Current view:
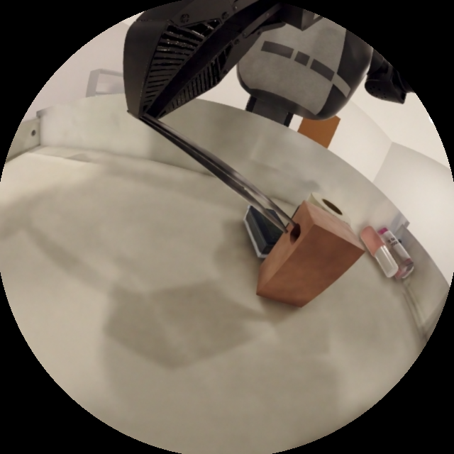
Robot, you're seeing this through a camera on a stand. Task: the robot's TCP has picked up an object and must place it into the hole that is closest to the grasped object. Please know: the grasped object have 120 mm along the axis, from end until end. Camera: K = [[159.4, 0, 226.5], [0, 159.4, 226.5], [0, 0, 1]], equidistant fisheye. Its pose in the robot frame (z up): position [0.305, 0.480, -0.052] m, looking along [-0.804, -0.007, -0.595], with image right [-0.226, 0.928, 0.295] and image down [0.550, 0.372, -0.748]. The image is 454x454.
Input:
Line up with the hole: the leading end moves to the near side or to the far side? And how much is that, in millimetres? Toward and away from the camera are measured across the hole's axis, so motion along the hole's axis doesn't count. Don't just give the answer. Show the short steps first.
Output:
Leading end at [291, 229], hole at [294, 233]
Gap along the axis ≈ 2.5 mm
Pushed straight in, it lands at [295, 230]
Its miss has a component of 0.8 px to the far side
Scale that way ≈ 0.76 px/mm
Offset = 0.8 / 0.76 = 1.1 mm
Final answer: near side, 1.1 mm
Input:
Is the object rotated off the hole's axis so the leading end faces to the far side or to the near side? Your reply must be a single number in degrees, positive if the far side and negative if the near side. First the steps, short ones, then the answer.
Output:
If it were straight, the object would be seen about 69° from end-on
It's seen about 68° from end-on
Its back end leans 69 - 68 = 1° to the near side, so its leading end points to the far side
Final answer: 1
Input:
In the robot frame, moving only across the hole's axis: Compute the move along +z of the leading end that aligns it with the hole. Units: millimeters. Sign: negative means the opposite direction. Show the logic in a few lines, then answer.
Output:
Move toward the bottom of the picture ≈ 1.4 mm, along [0.48, 0.00, -0.88]
Move to the far side ≈ -1.0 mm, along [-0.88, 0.00, -0.48]
z: 1.4 × -0.88 + -1.0 × -0.48 = -0.8 mm
Final answer: -0.8
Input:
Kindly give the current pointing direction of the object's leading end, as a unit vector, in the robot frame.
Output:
[0.12, 0.95, -0.28]
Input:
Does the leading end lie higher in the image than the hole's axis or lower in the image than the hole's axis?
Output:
higher
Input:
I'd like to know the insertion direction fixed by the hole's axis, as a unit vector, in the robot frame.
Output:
[0.00, 1.00, 0.00]
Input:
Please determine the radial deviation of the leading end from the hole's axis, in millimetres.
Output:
1.7 mm
